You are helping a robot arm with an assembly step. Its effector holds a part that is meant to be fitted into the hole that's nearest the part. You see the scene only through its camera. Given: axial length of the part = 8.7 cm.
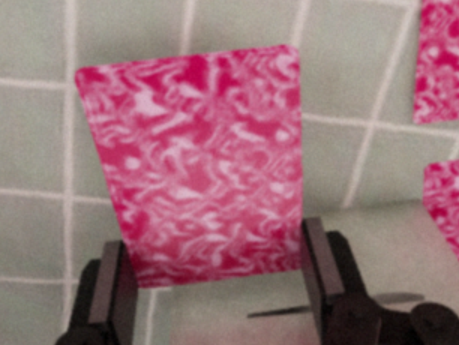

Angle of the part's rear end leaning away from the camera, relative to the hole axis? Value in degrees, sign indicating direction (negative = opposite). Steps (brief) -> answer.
Leading end at [221, 280]
50 mm back along its center line: [204, 170]
If it were straight, that would be at [201, 157]
The difference has a component of 11.6 px closer to the camera
At about 1.82 px/mm, that's 11.6 / 1.82 = 6.4 mm
Its rear end leans asin(6.4 / 50) = 7° that way, so its leading end points farther from the camera
=> -7

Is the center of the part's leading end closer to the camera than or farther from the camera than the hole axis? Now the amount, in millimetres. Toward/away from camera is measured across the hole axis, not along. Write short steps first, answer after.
Leading end at [221, 280], hole at [334, 304]
Gap along the axis ≈ 11.7 mm
Pushed straight in, it lands at [224, 303]
Its miss has a component of 7.6 px farther from the camera
Scale that way ≈ 2.1 px/mm
Offset = 7.6 / 2.1 = 3.6 mm
=> 3.6 mm farther
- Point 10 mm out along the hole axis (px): [334, 283]
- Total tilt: 7°
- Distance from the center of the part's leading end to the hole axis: 39.1 mm
